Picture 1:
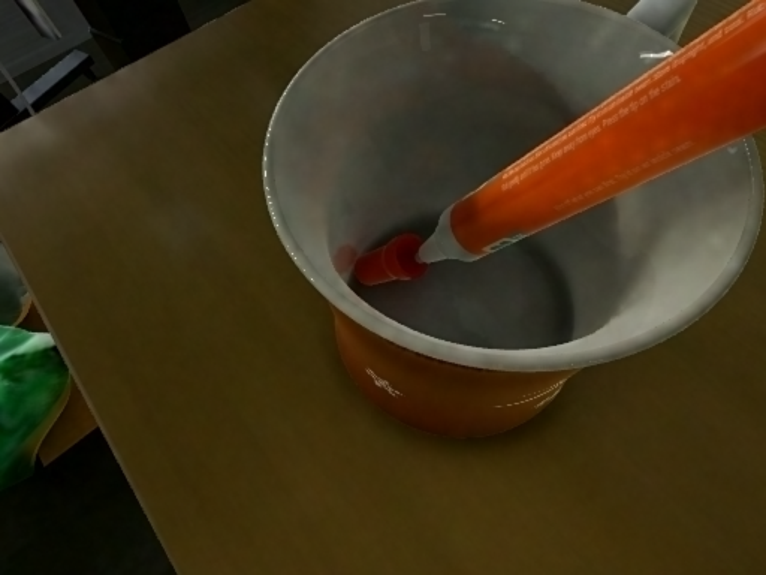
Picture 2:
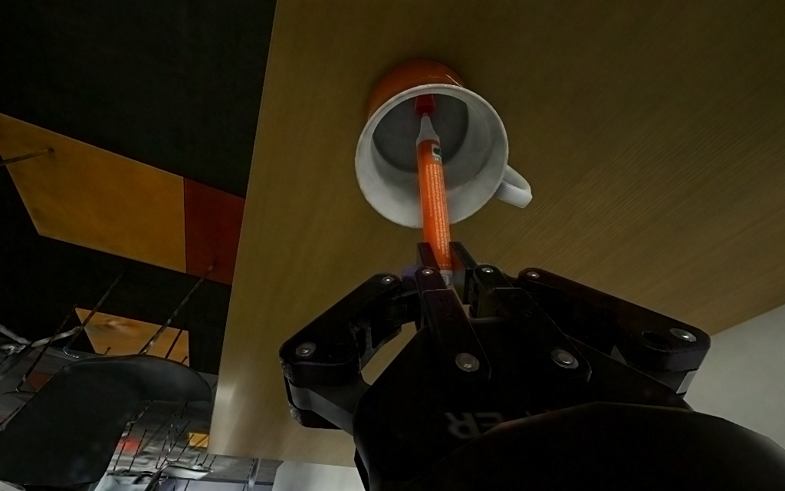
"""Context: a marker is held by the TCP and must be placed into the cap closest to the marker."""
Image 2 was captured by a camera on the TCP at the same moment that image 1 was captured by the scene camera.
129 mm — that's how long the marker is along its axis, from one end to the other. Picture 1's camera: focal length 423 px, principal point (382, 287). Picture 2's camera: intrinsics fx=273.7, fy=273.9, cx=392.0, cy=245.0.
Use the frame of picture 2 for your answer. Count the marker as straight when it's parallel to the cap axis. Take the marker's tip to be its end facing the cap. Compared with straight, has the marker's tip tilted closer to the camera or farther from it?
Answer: Farther from the camera.

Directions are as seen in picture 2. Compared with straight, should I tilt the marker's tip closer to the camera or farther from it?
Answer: Closer to the camera.

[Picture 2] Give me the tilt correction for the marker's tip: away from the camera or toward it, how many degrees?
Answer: Toward the camera, 10°

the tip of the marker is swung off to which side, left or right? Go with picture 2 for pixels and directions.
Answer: left

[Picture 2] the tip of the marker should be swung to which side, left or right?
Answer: right

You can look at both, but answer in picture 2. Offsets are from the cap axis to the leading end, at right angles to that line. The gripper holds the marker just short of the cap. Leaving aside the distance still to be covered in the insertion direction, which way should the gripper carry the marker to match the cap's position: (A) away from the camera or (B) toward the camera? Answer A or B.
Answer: B
